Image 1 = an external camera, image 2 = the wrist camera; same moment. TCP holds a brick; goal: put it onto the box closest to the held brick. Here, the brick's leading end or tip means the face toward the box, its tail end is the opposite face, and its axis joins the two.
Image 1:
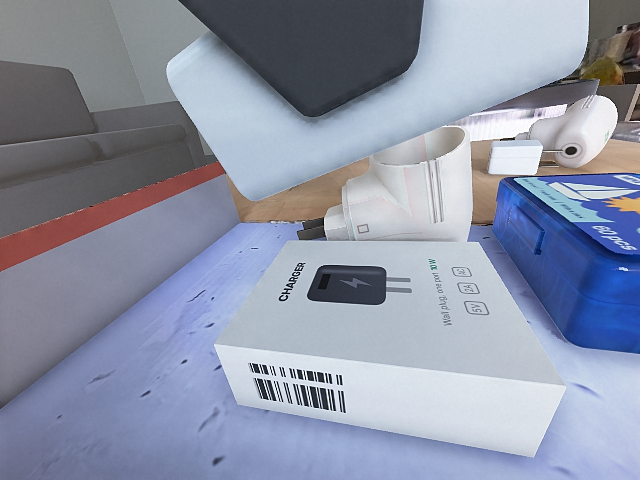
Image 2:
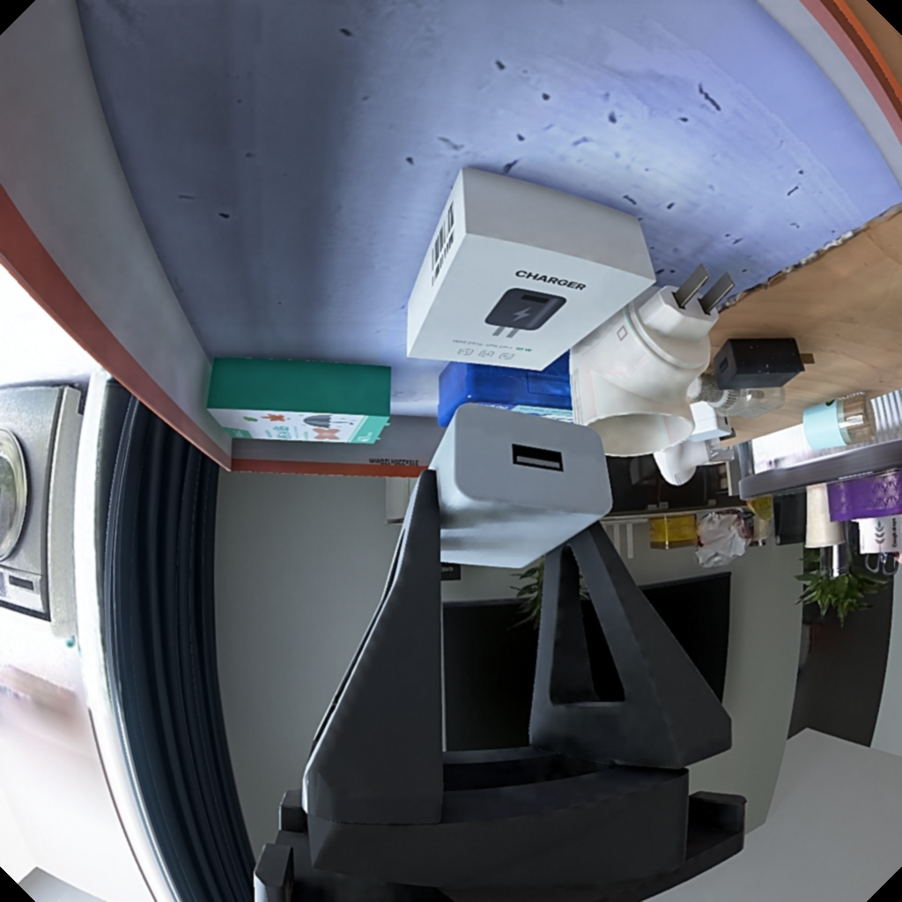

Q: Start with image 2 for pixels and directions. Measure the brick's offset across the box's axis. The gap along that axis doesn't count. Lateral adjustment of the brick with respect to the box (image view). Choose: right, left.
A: Right
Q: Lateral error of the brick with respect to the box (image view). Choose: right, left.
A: Left
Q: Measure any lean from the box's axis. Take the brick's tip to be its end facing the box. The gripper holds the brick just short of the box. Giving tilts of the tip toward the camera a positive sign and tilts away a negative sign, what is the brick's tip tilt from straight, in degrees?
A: -19.7°
